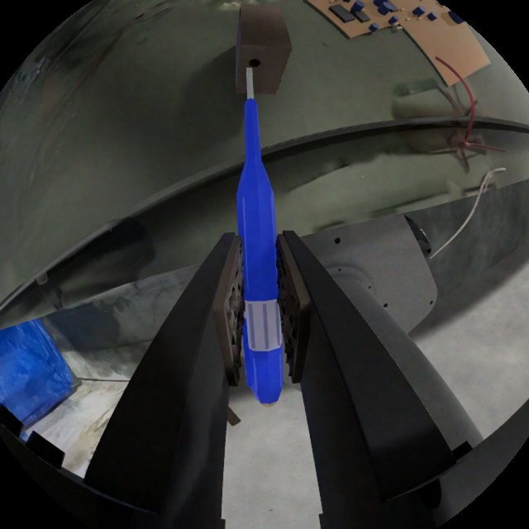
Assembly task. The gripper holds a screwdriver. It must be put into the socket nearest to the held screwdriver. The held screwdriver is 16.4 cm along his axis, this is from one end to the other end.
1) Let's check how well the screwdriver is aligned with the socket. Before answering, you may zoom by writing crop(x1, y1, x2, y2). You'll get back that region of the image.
crop(190, 30, 290, 130)
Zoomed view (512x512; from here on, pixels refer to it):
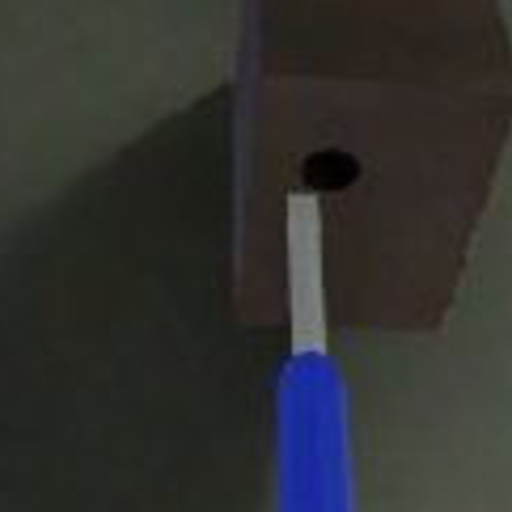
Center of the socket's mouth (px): (329, 171)
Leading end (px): (302, 194)
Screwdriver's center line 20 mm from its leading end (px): (307, 315)
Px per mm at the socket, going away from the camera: 6.4
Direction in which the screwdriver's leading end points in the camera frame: [-0.06, -1.00, -0.01]
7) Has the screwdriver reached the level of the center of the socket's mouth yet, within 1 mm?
No
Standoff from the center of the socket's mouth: 6.8 mm
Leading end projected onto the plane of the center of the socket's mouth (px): (300, 159)
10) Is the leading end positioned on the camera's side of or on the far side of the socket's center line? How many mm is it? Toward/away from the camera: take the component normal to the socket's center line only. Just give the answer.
2.1 mm to the camera's side
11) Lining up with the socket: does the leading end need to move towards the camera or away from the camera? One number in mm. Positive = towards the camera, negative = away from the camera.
-2.1
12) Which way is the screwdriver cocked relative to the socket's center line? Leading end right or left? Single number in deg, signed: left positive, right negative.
0
